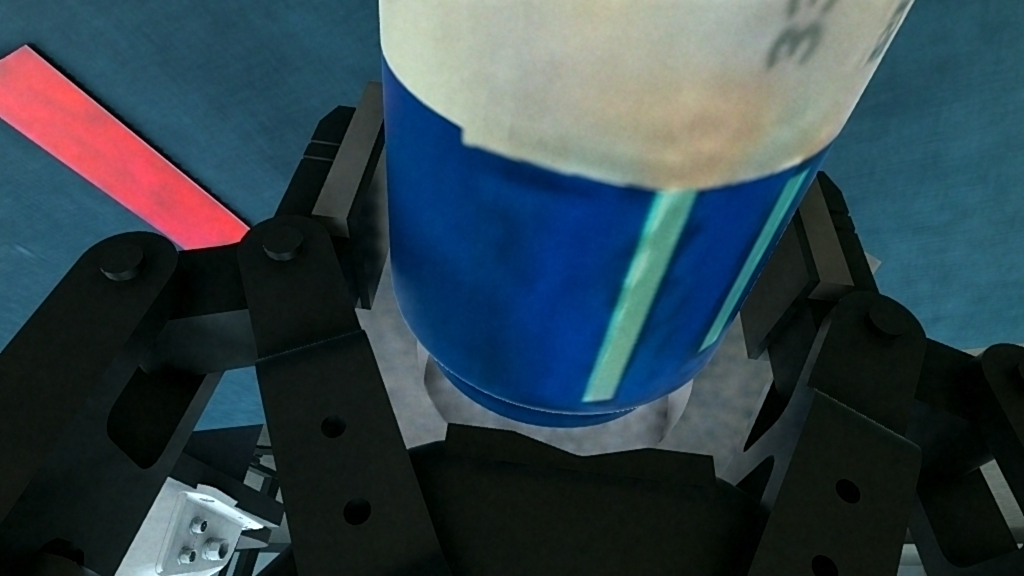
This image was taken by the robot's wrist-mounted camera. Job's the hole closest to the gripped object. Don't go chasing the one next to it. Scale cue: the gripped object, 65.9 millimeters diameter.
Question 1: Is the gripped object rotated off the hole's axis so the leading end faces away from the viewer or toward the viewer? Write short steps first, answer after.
If it were straight, the gripped object would be seen about 32° from end-on
It's seen about 43° from end-on
Its tail end leans 43 - 32 = 11° away from the viewer, so its leading end points toward the viewer
Answer: toward
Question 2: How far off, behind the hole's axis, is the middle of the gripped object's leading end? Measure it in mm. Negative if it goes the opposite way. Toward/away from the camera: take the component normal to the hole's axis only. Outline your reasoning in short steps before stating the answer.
Leading end at [548, 318], hole at [556, 338]
Gap along the axis ≈ 17.3 mm
Pushed straight in, it lands at [541, 356]
Its miss has a component of 20.6 px toward the viewer
Scale that way ≈ 3.61 px/mm
Offset = 20.6 / 3.61 = 5.7 mm
Answer: -5.7
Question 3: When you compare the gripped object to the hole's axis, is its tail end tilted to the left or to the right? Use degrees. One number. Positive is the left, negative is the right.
-1
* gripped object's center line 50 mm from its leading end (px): [598, 107]
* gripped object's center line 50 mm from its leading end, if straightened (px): [584, 143]
